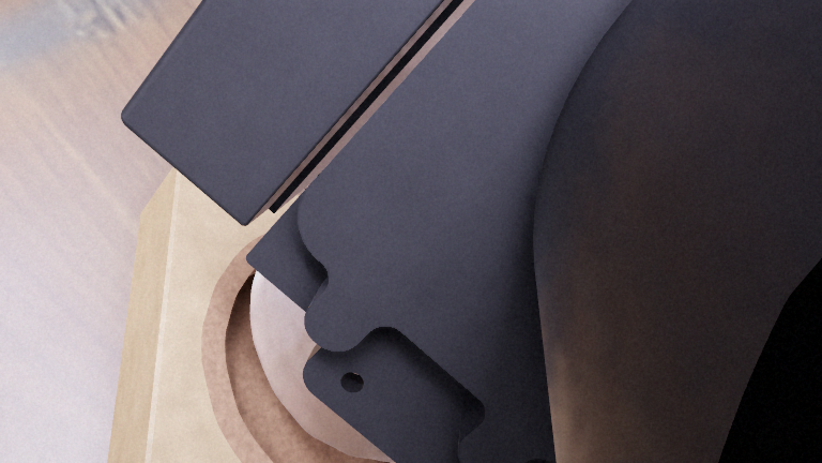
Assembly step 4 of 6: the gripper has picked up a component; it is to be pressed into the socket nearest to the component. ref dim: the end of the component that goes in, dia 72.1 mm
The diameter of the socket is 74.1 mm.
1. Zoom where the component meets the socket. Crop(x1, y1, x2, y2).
crop(130, 43, 550, 463)
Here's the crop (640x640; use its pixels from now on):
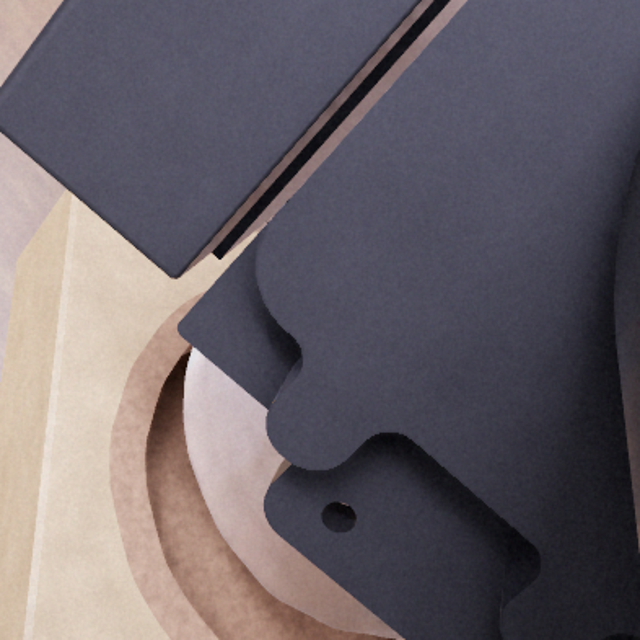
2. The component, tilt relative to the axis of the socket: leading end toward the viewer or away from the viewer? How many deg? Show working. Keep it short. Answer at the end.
Leading end at (377, 427)
10 mm back along its center line: (406, 408)
If it were straight, that would be at (410, 406)
The difference has a component of 3.9 px toward the viewer
At about 4.49 px/mm, that's 3.9 / 4.49 = 0.9 mm
Its rear end leans asin(0.9 / 10) = 5° that way, so its leading end points away from the viewer
So: away, 5 degrees
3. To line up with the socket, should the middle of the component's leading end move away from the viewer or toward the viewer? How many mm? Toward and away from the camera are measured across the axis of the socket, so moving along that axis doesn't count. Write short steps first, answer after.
Leading end at (377, 427), socket at (335, 484)
Gap along the axis ≈ 18.8 mm
Pushed straight in, it lands at (321, 462)
Its miss has a component of 1.2 px toward the viewer
Scale that way ≈ 4.4 px/mm
Offset = 1.2 / 4.4 = 0.3 mm
So: away, 0.3 mm
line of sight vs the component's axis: 35 degrees
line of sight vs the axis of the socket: 37 degrees
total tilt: 5 degrees
